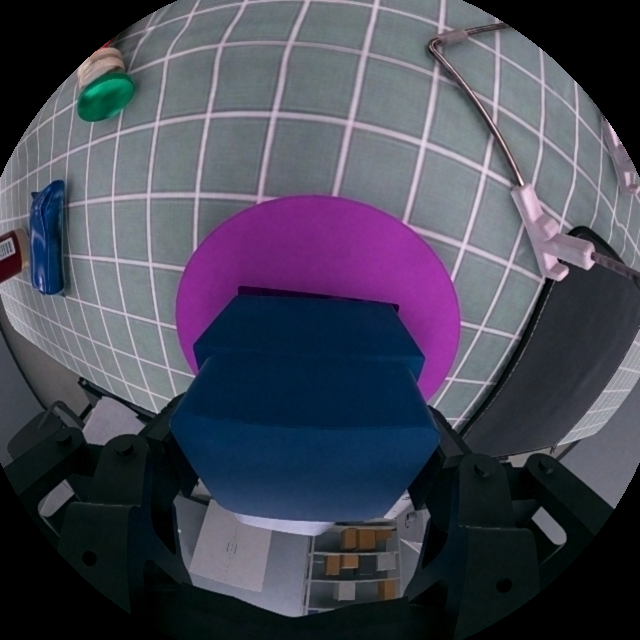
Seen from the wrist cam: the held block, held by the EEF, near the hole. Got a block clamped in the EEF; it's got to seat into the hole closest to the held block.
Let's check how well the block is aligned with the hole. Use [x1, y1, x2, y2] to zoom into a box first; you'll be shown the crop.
[140, 130, 480, 470]
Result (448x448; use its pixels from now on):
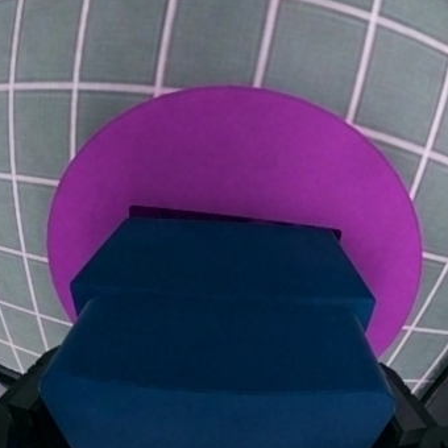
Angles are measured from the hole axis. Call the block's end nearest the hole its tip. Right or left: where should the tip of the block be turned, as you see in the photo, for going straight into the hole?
right
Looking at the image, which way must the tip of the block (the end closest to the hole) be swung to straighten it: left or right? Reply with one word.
right
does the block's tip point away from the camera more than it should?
yes
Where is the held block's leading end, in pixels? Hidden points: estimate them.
(223, 309)
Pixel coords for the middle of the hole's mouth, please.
(225, 303)
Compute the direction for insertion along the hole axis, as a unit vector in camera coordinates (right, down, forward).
[0.07, -0.49, 0.87]
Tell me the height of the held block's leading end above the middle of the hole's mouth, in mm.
4.6 mm
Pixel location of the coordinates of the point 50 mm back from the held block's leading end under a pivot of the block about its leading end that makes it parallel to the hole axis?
(201, 444)
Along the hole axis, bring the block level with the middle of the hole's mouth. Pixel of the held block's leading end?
(224, 300)
